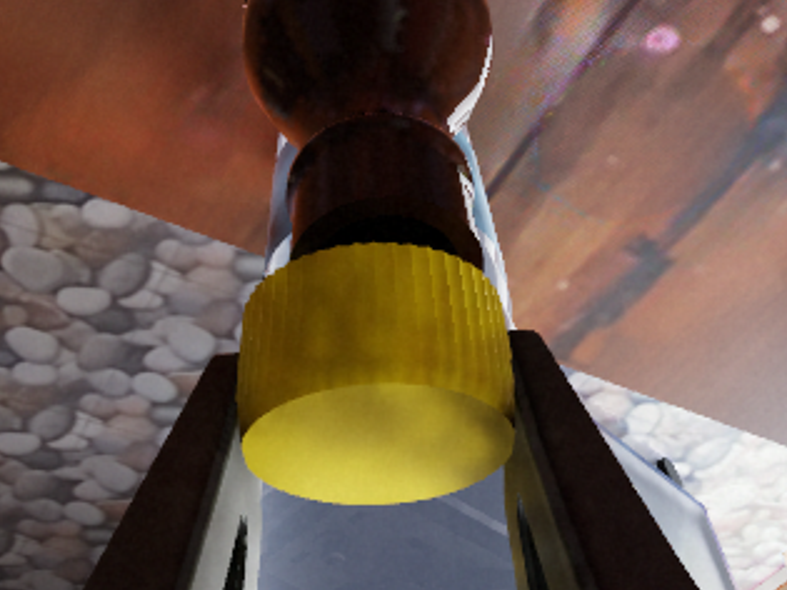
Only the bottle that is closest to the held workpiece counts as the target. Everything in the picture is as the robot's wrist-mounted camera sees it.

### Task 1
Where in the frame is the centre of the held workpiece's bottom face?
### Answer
(373, 318)
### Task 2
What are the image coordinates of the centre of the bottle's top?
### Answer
(386, 272)
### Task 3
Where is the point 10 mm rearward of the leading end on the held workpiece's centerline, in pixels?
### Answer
(377, 408)
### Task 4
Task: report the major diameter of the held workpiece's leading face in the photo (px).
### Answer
258 px
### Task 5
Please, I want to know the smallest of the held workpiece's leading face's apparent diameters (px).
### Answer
139 px
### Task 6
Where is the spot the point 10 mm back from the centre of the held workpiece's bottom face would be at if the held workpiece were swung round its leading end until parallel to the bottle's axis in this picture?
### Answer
(377, 399)
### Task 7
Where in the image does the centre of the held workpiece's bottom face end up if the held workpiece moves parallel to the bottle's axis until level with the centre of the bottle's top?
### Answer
(370, 276)
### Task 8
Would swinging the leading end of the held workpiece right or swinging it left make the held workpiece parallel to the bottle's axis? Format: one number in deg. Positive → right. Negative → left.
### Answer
-1
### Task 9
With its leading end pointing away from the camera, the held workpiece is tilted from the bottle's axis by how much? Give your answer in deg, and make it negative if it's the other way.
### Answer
-11
